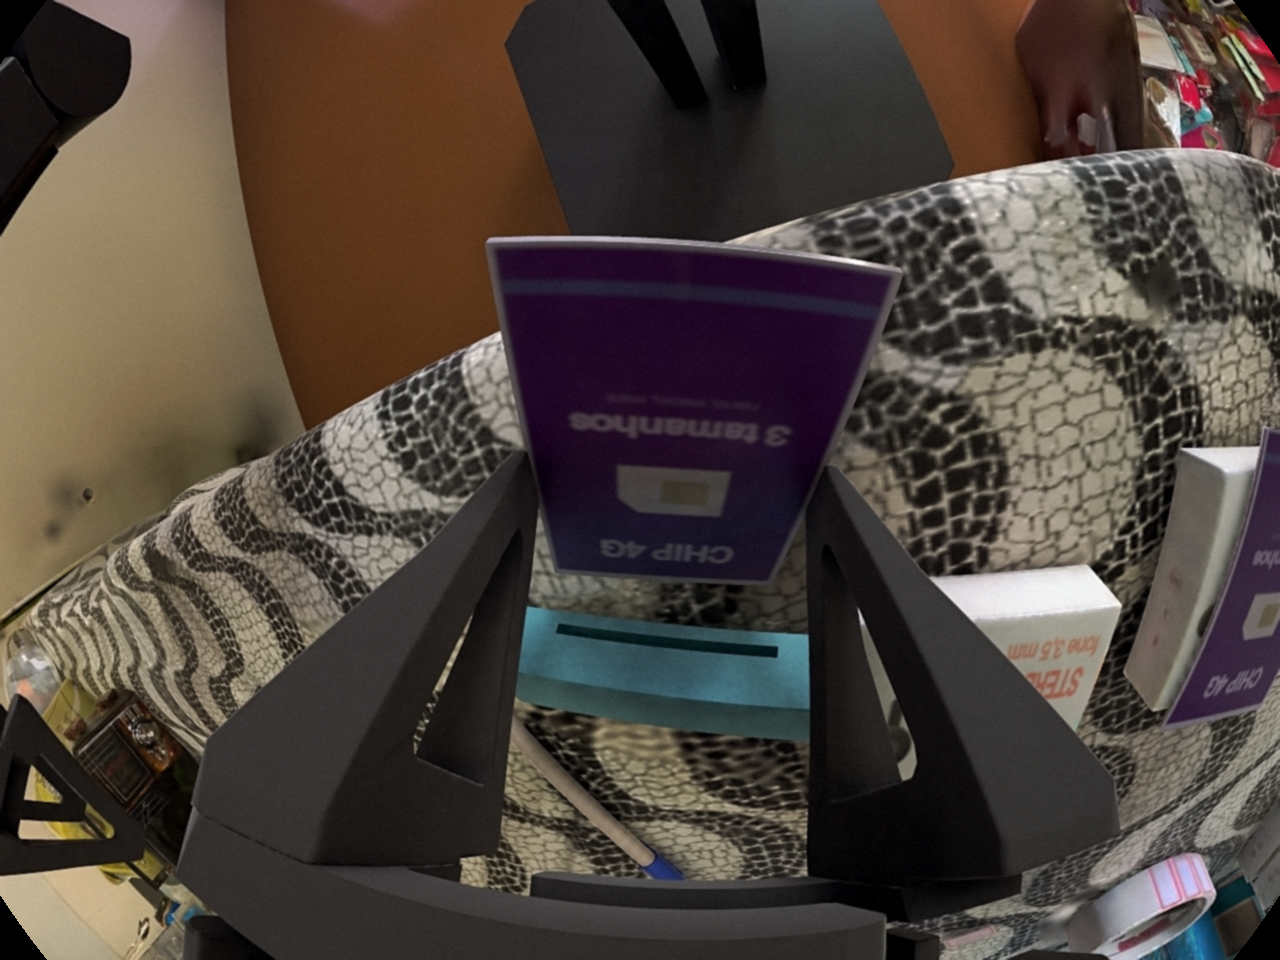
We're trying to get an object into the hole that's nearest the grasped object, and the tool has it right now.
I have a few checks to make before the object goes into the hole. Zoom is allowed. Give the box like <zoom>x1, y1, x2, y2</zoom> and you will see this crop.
<zoom>350, 50, 1030, 730</zoom>
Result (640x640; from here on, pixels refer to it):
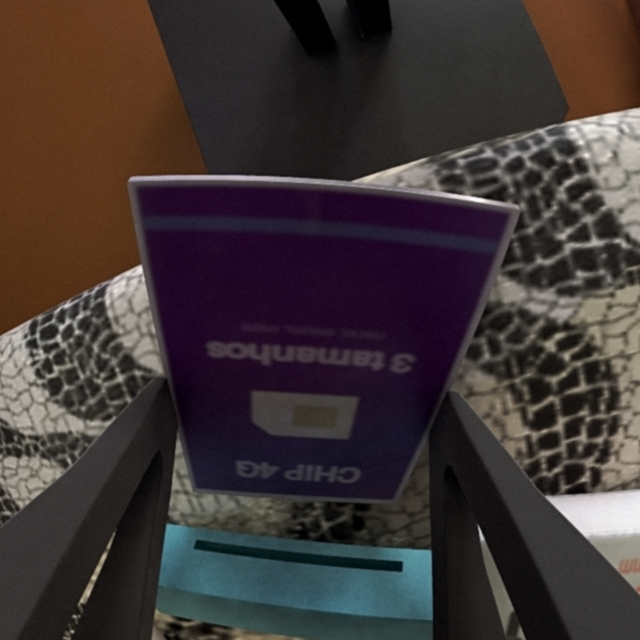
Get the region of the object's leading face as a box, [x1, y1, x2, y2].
[193, 486, 395, 504]
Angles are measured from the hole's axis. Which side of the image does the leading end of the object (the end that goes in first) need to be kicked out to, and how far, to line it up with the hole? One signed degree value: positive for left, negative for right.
-8.5°
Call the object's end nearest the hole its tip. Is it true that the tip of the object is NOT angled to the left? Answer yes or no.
no
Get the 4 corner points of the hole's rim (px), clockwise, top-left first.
(196, 539), (402, 561), (401, 572), (193, 548)
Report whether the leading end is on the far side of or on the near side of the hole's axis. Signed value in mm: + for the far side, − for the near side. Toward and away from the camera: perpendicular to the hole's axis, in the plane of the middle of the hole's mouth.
+15.0
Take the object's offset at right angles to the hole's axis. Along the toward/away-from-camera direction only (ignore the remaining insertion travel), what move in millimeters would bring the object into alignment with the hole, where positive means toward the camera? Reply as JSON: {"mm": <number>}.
{"mm": 15.0}
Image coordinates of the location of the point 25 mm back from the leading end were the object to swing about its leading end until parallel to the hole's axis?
(281, 437)
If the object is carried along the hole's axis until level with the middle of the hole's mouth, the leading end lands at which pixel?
(297, 509)
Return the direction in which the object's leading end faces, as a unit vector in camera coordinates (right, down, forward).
[-0.02, 0.61, 0.79]
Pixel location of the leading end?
(295, 496)
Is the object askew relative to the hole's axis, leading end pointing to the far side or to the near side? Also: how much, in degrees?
Far side, 9.7 degrees
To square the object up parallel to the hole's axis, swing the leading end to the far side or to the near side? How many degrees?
Near side, 9.7 degrees
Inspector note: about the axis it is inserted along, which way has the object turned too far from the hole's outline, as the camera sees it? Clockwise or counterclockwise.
counterclockwise
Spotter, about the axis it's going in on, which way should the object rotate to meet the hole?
Clockwise
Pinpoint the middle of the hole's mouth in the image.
(294, 557)
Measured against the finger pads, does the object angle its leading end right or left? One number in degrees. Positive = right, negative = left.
-1.2
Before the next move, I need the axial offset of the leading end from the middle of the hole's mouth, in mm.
6.4 mm
